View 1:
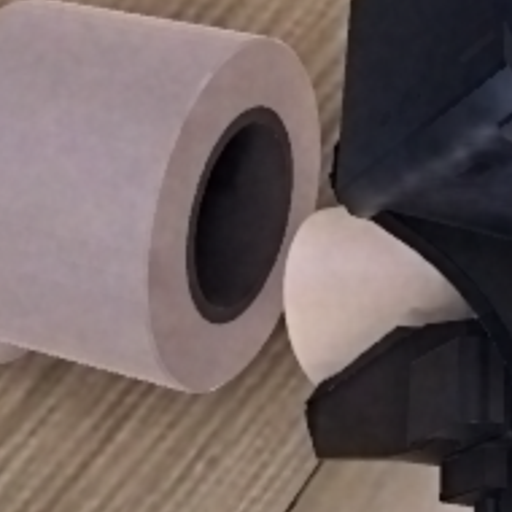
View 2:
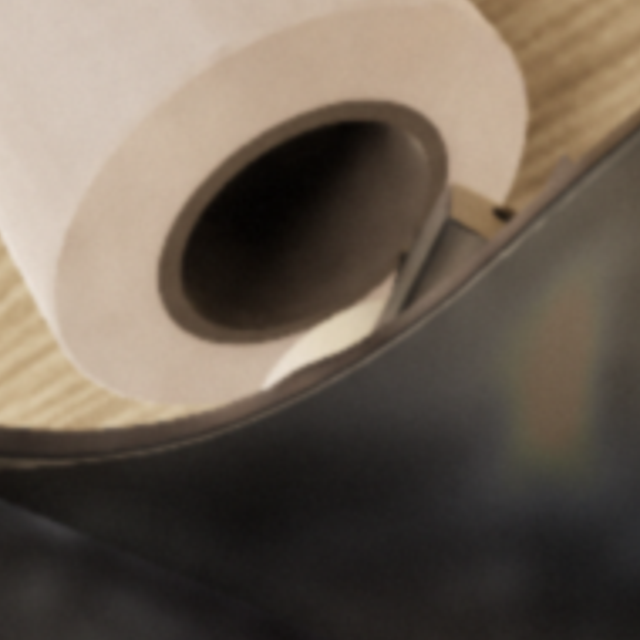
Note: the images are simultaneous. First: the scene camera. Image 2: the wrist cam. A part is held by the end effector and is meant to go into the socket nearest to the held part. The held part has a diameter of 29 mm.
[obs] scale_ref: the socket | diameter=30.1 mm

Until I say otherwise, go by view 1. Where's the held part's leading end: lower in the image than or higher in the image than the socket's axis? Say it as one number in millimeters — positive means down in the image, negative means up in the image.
+10.0
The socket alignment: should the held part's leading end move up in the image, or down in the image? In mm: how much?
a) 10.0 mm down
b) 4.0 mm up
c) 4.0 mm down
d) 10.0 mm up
d
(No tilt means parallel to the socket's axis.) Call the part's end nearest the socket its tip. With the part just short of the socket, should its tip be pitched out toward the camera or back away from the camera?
Out toward the camera
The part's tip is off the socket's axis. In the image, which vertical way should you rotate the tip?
Up
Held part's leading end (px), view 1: (335, 302)
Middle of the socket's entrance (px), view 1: (243, 214)
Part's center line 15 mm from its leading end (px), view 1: (419, 293)
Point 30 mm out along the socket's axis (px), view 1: (418, 253)
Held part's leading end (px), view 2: (372, 412)
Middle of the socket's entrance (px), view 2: (310, 232)
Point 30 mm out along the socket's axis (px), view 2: (458, 443)
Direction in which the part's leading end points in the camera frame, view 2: [-0.48, -0.54, 0.69]
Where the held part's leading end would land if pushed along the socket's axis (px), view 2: (295, 296)
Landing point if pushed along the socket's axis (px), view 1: (233, 278)
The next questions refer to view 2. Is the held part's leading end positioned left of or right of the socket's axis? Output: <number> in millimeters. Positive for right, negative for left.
-5.5
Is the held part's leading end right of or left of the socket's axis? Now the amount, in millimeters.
5.5 mm left
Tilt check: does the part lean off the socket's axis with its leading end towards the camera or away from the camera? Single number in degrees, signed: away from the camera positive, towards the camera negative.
+20
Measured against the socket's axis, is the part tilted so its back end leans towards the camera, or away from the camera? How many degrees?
20° towards
